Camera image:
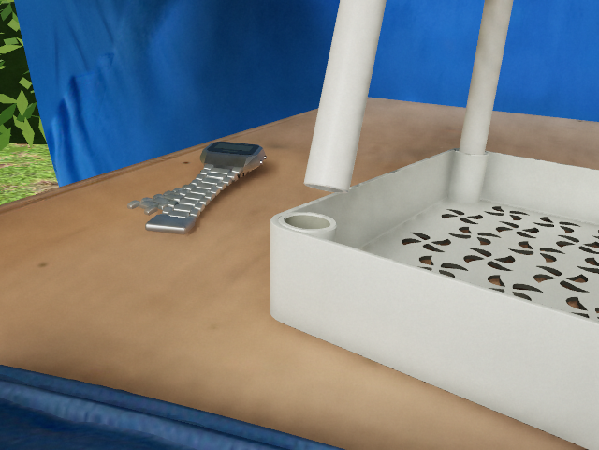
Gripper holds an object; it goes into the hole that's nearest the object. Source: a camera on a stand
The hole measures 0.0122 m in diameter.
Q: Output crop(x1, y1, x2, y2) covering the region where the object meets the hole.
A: crop(240, 40, 480, 280)
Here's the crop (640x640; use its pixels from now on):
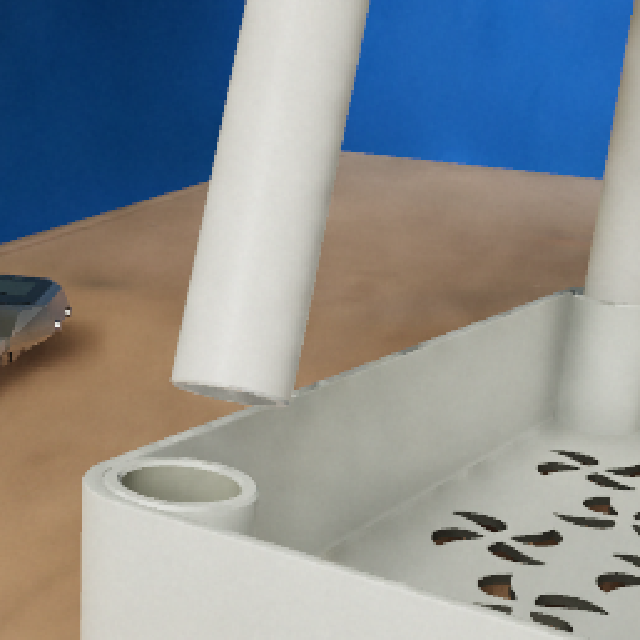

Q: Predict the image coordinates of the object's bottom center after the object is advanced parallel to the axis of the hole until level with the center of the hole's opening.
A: (221, 487)

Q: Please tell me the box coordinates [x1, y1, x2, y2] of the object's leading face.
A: [170, 381, 290, 408]

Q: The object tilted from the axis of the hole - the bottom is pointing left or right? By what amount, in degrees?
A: Left, 6.2°

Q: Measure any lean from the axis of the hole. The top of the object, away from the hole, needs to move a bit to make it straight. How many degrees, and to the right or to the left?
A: 6.2° to the left

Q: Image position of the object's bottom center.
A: (230, 395)

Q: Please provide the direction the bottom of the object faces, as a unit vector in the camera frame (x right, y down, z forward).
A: [-0.19, 0.98, -0.04]

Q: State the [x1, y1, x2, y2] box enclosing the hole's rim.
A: [121, 462, 241, 502]

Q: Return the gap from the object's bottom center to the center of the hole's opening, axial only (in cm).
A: 1.0 cm

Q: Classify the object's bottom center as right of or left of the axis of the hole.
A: Right

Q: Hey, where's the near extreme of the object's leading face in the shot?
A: (234, 389)

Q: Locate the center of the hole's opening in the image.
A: (181, 481)

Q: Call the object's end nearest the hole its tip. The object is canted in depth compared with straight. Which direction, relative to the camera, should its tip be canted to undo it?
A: Away from the camera
